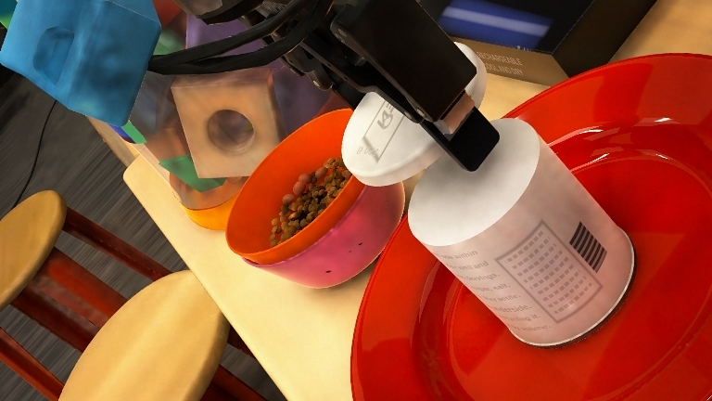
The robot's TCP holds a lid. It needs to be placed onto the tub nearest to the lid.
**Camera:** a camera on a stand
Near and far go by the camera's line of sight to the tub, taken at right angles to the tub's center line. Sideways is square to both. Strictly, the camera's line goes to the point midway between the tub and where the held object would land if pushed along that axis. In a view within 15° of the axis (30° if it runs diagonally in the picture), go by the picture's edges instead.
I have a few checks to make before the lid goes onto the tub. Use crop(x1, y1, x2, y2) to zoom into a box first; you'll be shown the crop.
crop(300, 20, 610, 330)
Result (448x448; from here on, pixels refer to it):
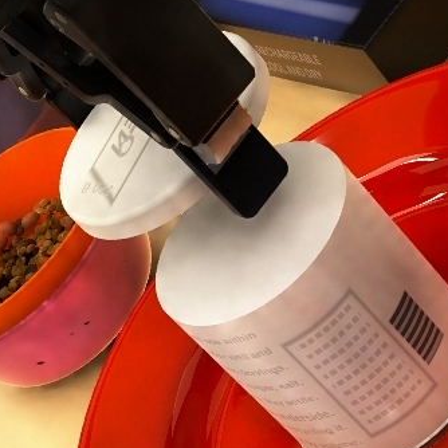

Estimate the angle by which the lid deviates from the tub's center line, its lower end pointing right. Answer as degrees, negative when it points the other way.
0.8

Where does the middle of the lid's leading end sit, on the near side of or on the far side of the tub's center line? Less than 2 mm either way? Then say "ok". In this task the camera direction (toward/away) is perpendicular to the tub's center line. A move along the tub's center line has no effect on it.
far side

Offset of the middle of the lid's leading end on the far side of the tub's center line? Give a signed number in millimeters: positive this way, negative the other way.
24.6

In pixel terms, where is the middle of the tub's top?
(247, 230)

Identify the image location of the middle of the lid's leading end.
(168, 141)

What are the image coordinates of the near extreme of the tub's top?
(294, 280)

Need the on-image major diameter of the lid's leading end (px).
247

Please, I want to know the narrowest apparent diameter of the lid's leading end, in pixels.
122

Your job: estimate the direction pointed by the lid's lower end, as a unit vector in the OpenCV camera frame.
[0.64, 0.58, 0.50]

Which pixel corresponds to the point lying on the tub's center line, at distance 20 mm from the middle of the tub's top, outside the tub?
(210, 191)

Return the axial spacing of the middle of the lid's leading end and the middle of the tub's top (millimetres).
29.5

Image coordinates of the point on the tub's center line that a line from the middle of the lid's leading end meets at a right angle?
(191, 172)

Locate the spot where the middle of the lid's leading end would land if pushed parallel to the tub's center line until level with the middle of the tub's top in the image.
(222, 197)
